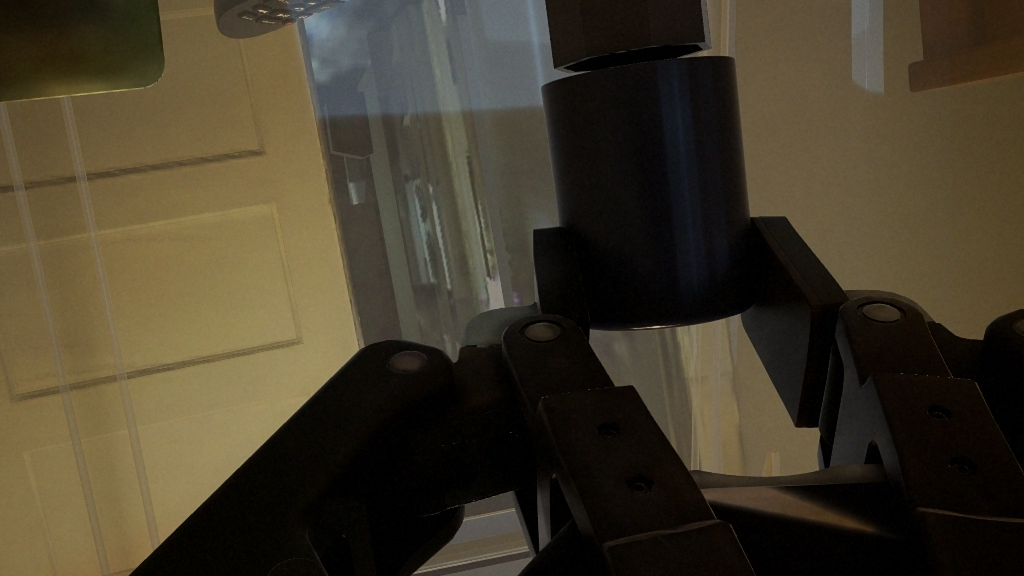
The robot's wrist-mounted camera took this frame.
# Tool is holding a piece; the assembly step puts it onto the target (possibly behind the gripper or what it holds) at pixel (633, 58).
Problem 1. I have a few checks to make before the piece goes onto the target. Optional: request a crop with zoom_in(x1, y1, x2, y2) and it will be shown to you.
zoom_in(420, 0, 890, 470)
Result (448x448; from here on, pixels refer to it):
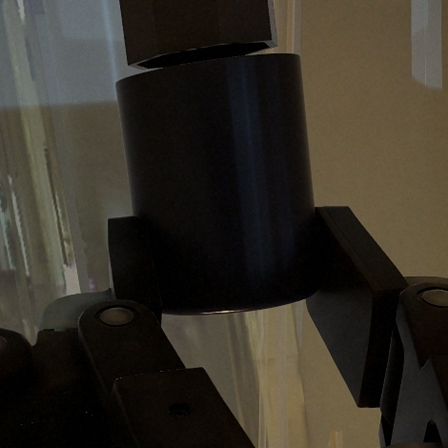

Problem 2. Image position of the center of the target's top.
(203, 56)

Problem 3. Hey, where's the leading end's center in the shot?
(206, 70)

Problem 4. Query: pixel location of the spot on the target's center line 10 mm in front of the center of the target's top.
(209, 109)

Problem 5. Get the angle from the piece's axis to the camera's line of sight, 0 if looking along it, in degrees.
84

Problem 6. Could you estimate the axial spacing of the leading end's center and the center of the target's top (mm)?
3

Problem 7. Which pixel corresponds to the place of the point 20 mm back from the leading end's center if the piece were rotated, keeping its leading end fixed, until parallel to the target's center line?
(219, 176)

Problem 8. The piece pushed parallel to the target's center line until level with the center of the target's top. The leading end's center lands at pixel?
(204, 54)

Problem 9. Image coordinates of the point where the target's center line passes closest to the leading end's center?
(205, 71)

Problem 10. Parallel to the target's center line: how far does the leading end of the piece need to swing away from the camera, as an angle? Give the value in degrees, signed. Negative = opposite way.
0

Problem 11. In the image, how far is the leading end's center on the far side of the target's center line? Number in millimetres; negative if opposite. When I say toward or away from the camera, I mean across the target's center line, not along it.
-2

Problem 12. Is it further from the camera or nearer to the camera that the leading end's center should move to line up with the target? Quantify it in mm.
2 mm further

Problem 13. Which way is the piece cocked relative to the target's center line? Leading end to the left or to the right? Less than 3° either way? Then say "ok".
ok
